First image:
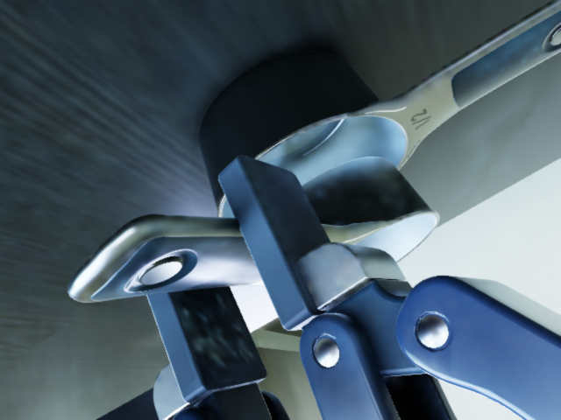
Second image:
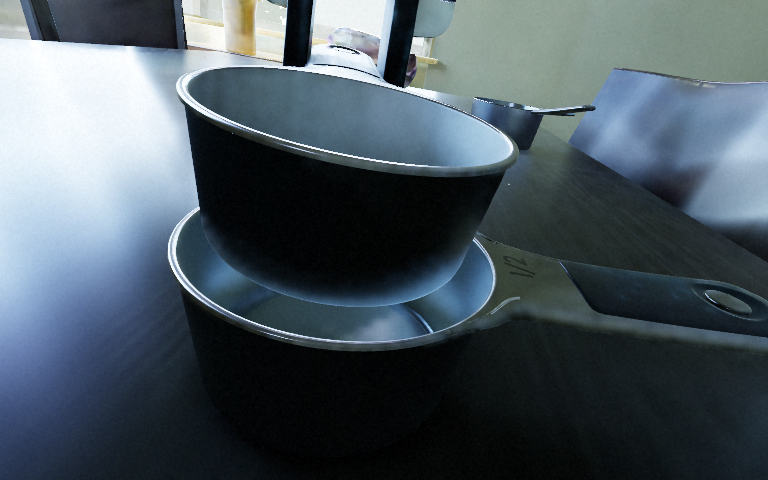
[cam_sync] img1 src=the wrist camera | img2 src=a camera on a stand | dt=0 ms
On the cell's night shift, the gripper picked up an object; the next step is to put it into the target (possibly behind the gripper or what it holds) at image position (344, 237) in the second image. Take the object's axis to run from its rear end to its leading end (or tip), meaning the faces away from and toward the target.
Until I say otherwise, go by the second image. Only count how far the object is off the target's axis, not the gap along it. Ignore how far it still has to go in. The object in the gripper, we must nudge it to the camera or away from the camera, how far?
Away from the camera, 5 mm.

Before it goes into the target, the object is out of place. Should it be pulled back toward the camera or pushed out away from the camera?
Pushed out

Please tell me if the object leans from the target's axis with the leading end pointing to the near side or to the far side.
Far side

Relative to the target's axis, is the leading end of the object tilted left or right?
Left

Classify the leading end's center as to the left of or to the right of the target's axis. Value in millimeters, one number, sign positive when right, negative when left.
-1
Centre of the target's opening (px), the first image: (316, 187)
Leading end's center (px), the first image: (325, 203)
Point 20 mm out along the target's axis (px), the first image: (341, 234)
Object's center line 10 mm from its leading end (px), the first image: (340, 226)
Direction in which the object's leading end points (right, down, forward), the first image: [-0.46, -0.80, 0.39]
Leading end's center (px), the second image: (339, 227)
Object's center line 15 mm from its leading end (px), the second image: (350, 161)
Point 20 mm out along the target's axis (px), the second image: (355, 153)
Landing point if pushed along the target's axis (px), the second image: (337, 246)
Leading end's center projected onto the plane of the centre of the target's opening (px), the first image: (320, 192)
